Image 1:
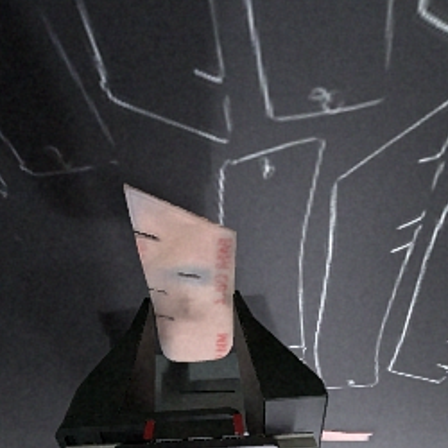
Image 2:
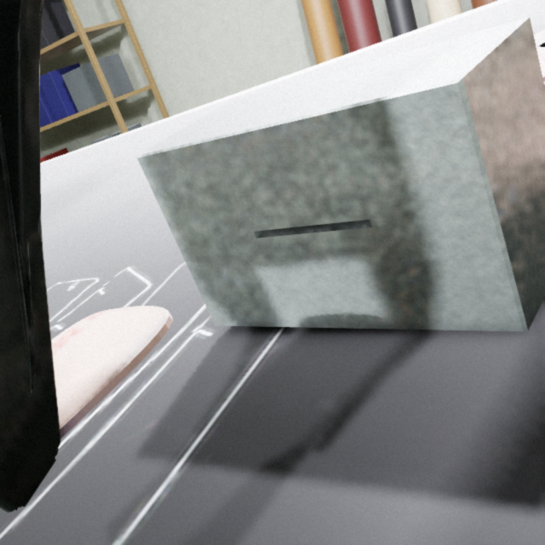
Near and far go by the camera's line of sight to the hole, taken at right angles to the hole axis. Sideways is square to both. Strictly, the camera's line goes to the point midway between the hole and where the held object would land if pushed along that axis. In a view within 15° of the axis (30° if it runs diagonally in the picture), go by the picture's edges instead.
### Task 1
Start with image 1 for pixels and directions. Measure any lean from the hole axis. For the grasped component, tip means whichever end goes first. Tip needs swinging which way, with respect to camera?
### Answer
Away from the camera.
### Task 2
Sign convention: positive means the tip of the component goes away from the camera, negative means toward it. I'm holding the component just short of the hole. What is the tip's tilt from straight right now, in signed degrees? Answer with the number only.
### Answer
-5
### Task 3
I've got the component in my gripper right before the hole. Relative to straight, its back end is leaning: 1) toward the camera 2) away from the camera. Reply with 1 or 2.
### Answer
2
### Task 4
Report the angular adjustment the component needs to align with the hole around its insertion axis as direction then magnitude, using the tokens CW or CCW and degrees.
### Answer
CW 4
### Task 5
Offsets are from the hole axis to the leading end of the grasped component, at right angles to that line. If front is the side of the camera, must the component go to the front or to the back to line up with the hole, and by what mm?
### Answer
To the back, 14.5 mm.
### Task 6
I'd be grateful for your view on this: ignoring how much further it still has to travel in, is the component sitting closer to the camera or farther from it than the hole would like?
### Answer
closer
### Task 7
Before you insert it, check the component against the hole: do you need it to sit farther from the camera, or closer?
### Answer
Farther
